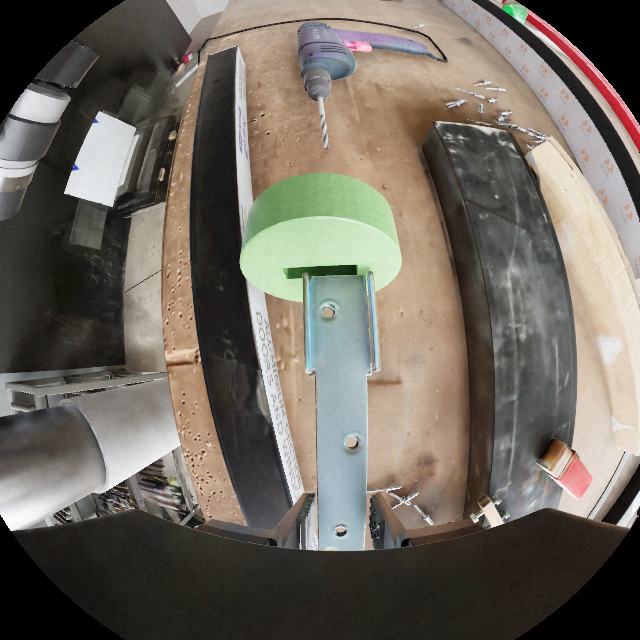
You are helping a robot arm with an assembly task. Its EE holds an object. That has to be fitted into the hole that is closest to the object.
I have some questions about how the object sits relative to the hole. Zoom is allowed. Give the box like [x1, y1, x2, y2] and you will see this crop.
[150, 190, 500, 540]
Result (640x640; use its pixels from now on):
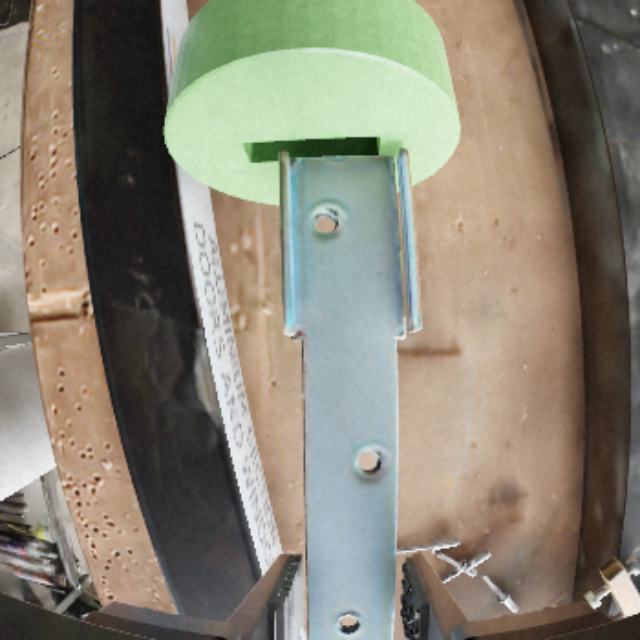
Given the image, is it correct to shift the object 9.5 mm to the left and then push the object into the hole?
Not yet. Tilt the object's back end 5° nearer to the camera, pivoting on its leading end. Then make that move, and slide it straight in.
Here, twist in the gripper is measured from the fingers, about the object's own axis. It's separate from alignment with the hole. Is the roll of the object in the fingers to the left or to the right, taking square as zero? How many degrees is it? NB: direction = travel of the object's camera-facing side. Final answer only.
right, 1°
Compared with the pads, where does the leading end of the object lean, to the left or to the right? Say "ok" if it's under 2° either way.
ok
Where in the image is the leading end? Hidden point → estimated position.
(342, 153)
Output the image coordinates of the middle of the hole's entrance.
(312, 149)
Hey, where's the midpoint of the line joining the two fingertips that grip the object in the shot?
(350, 589)
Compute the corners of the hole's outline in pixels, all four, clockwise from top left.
(241, 143), (380, 136), (378, 157), (250, 163)
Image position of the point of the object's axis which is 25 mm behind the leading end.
(346, 230)
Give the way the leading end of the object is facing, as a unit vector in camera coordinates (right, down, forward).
[-0.02, -0.96, 0.26]
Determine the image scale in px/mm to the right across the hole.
3.2
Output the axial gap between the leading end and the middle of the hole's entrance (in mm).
2.2 mm
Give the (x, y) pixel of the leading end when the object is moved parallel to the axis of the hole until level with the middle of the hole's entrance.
(342, 147)
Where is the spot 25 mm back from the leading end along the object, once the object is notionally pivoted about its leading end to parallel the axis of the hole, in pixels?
(345, 228)
